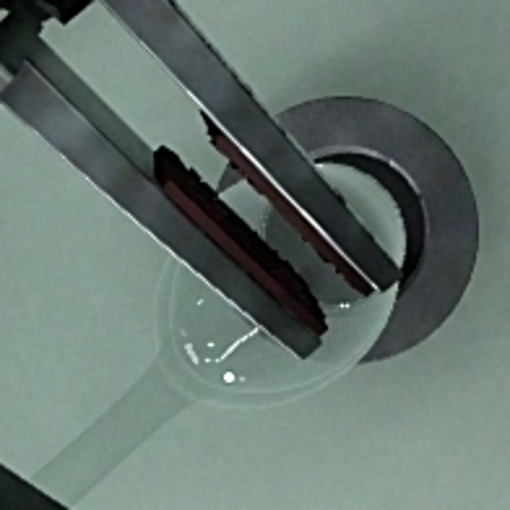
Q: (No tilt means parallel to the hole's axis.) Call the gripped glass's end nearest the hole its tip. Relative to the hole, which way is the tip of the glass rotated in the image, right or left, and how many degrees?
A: Right, 10 degrees
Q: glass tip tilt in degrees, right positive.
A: 10
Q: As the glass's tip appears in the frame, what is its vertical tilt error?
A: Tip tilted up
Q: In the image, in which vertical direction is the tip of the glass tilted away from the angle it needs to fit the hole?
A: Up
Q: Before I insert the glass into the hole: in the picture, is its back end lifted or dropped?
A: Dropped
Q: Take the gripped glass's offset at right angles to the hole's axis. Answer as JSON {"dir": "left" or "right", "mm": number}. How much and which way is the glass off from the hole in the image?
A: {"dir": "left", "mm": 3.0}
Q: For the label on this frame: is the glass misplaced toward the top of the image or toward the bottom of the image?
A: Bottom
